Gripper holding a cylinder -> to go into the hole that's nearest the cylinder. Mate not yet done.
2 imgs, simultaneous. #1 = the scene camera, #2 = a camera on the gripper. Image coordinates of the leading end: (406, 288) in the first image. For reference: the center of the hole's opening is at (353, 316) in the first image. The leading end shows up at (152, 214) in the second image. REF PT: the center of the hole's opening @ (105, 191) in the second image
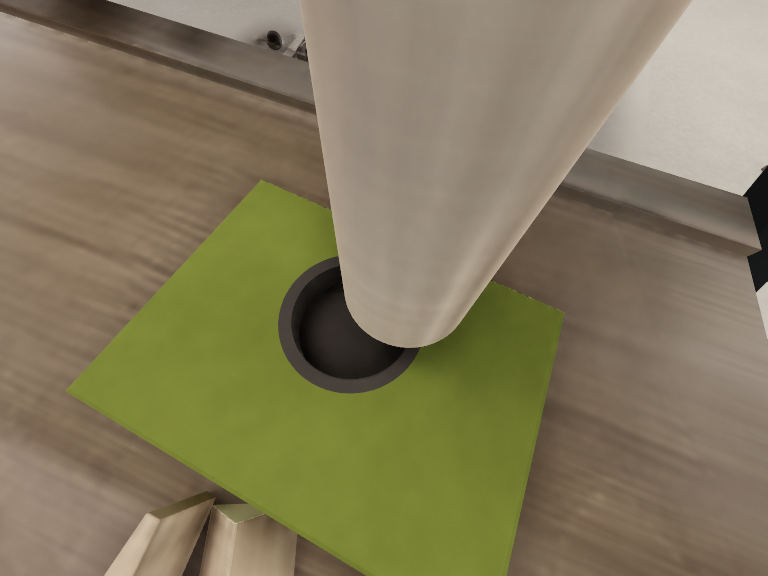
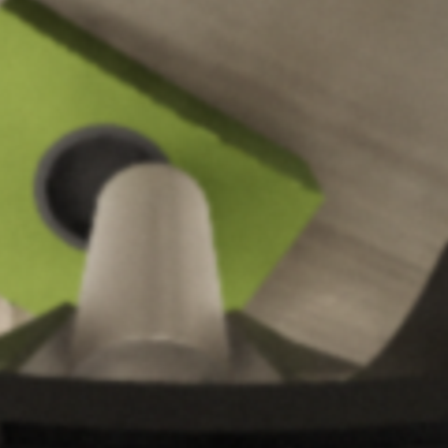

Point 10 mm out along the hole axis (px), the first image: (352, 303)
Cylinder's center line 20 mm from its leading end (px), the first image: (418, 235)
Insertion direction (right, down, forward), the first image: [-0.07, 0.43, 0.90]
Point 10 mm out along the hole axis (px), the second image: (103, 206)
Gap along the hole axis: 16 mm
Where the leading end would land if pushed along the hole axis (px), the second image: (151, 190)
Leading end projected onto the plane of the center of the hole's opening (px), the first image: (398, 312)
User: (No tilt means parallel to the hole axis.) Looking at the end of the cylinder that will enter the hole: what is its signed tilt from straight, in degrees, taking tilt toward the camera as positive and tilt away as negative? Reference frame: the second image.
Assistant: -3°
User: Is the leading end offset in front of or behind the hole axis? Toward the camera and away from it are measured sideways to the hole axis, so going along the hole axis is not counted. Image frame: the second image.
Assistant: In front
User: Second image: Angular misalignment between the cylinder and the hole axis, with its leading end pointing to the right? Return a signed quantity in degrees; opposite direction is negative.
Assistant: +1
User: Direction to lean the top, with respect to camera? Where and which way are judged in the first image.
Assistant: Toward the camera.
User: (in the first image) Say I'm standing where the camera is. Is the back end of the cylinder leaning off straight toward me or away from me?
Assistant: Away
